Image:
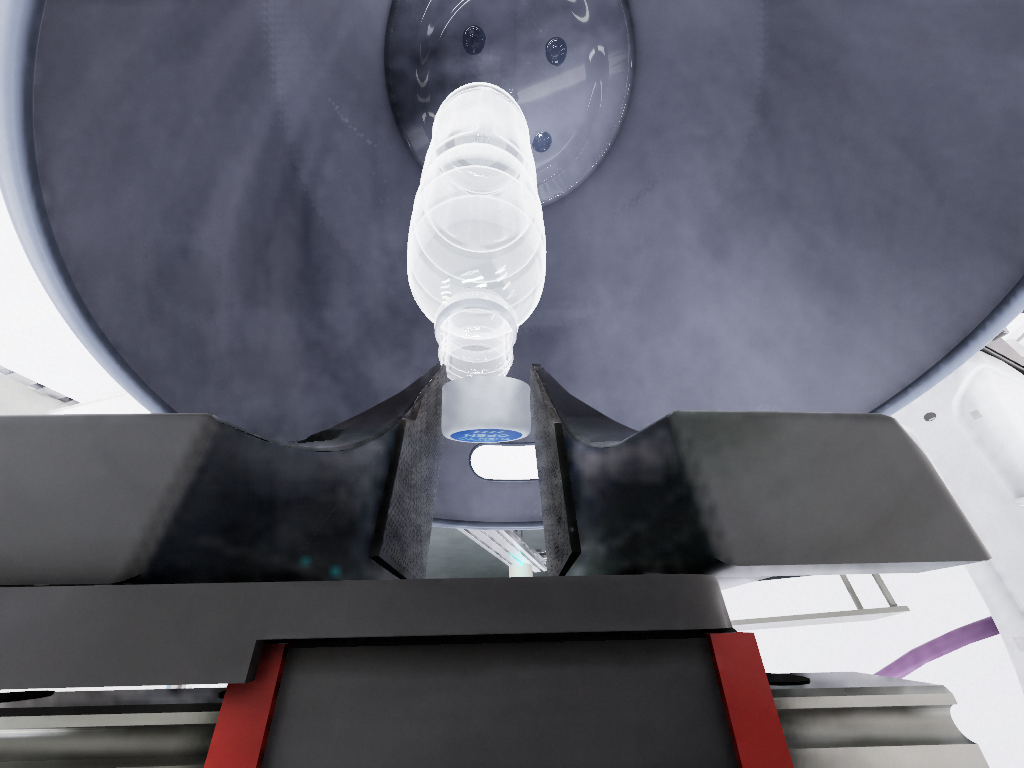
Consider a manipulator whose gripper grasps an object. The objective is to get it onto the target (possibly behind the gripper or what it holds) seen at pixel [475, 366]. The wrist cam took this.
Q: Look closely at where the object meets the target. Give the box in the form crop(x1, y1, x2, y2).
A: crop(410, 280, 590, 460)
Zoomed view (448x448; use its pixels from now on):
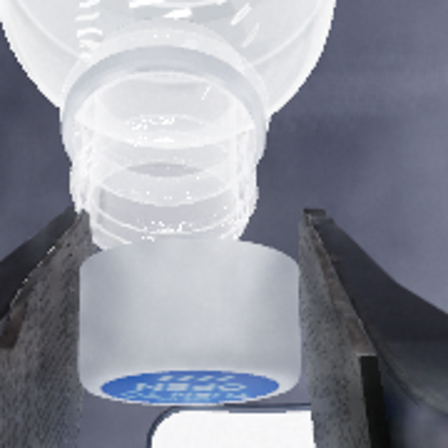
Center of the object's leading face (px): (189, 273)
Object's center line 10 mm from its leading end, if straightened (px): (190, 332)
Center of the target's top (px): (163, 216)

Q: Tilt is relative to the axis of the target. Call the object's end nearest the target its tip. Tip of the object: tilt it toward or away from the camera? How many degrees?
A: Away, 20°

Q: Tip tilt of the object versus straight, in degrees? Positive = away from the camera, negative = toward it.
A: -20°
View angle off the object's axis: 72 deg
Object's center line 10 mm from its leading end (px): (190, 342)

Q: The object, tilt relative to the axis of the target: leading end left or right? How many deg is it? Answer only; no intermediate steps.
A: 0 deg
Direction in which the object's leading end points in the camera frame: [-0.03, -0.95, 0.31]

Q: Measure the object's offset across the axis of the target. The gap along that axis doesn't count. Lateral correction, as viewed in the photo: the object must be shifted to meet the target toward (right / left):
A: Left

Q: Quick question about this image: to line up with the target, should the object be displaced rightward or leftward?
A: It should be displaced leftward.
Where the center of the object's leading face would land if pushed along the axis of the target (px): (189, 231)
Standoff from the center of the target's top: 7.7 mm

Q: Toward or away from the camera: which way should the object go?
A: Toward the camera
